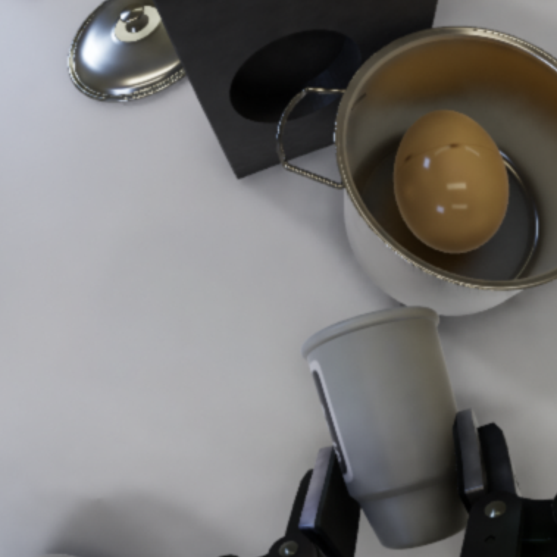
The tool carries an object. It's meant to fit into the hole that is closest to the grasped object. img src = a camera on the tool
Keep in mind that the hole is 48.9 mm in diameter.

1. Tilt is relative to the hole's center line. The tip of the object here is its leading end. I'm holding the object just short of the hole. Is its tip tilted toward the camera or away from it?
Away from the camera.
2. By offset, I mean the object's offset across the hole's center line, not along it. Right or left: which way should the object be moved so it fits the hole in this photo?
right
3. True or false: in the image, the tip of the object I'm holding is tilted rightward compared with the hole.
True
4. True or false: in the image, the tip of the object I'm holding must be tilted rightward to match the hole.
False
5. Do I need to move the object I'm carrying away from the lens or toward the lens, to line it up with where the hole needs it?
I need to move it toward the lens.
